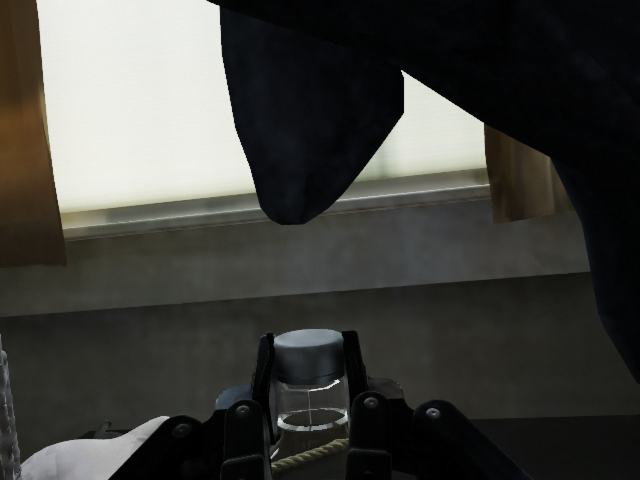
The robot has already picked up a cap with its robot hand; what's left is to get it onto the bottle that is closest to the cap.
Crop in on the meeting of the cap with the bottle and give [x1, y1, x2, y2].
[230, 290, 360, 420]
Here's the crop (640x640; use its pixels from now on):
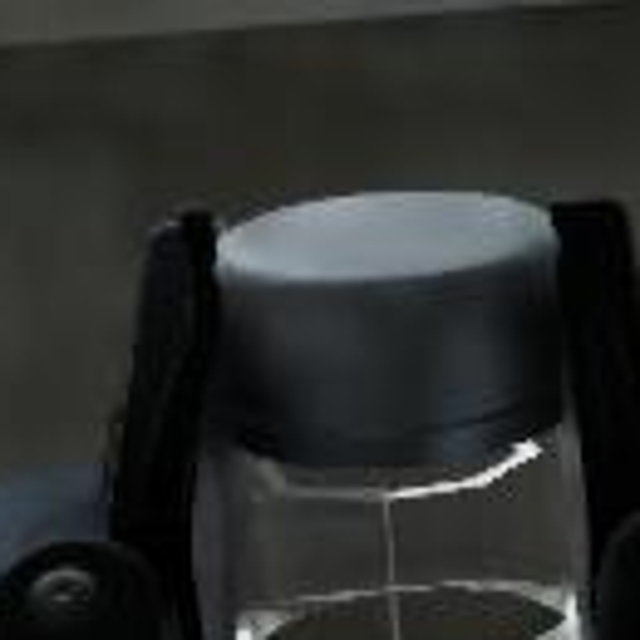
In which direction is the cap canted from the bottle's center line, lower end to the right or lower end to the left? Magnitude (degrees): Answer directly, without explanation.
1° left
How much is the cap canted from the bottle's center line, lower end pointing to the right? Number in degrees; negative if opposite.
-1
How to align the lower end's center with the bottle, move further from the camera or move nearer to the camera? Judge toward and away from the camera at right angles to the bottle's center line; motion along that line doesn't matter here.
Further
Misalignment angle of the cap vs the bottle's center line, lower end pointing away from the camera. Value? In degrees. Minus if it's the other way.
4
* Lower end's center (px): (396,406)
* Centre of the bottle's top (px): (397,457)
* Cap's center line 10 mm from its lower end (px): (389,282)
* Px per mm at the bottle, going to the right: 12.4
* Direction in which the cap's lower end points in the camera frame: [0.06, 1.00, 0.07]
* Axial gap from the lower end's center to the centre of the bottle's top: 5.0 mm
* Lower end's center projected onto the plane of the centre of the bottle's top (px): (402,469)
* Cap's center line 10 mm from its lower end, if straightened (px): (386,280)
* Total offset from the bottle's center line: 3.5 mm
